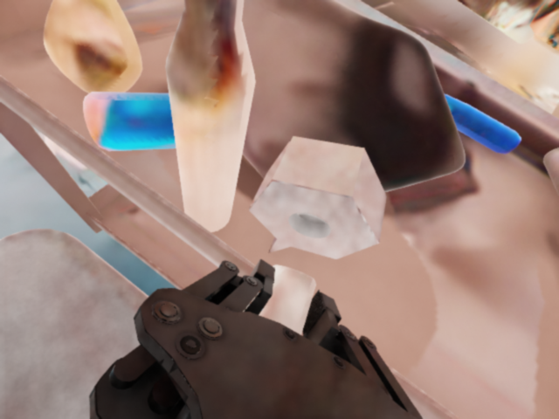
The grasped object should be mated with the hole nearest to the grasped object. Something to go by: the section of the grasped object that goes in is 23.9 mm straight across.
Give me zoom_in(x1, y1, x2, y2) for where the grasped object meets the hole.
zoom_in(230, 180, 380, 330)
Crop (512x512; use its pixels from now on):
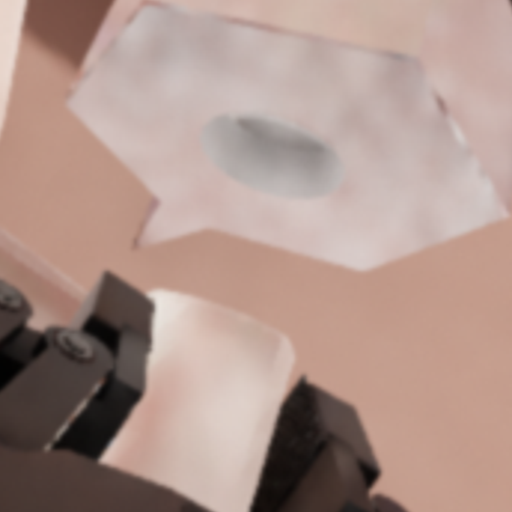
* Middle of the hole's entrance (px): (270,157)
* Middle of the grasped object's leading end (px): (219,318)
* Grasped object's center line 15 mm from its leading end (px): (185,418)
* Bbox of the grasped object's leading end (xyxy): [144, 286, 297, 347]
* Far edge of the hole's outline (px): (259,191)
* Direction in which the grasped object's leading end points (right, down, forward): [0.34, -0.87, 0.35]
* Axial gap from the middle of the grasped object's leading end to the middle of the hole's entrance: 29.2 mm
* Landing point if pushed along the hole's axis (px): (273,157)
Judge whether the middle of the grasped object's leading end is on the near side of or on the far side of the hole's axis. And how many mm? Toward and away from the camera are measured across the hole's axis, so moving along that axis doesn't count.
Near side, 0.3 mm
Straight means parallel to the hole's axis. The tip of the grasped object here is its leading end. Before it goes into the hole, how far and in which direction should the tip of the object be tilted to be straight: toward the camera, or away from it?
11° away from the camera
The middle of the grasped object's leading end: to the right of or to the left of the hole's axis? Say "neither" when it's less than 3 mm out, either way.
neither
